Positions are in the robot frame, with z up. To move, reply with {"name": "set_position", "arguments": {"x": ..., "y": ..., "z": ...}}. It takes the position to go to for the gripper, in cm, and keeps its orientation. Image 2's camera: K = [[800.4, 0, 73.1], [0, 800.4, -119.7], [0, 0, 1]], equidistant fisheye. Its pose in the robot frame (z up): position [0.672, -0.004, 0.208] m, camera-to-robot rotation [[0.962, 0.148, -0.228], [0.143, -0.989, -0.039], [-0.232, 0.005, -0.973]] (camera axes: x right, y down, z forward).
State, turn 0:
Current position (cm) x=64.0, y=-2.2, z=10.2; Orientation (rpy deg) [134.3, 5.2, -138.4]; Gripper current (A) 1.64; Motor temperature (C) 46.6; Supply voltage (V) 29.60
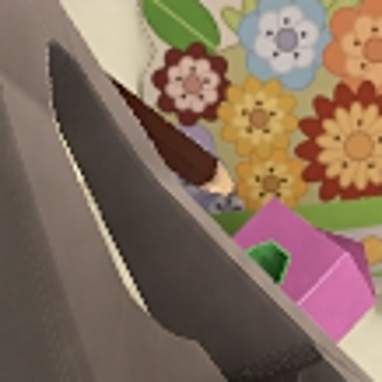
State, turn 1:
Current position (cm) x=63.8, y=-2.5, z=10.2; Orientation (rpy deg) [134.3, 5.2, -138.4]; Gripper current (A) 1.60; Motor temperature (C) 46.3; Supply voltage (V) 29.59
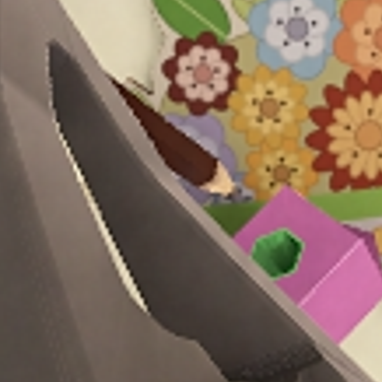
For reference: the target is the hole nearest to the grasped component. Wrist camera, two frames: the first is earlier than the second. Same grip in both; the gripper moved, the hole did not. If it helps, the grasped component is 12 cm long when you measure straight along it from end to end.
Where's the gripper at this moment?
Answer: x=63.8, y=-2.5, z=10.2

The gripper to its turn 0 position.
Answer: {"name": "set_position", "arguments": {"x": 64.0, "y": -2.2, "z": 10.2}}

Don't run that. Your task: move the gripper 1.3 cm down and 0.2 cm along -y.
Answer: {"name": "set_position", "arguments": {"x": 63.8, "y": -2.7, "z": 8.9}}

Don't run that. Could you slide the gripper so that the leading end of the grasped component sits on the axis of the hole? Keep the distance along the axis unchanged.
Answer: {"name": "set_position", "arguments": {"x": 63.9, "y": -2.7, "z": 10.5}}
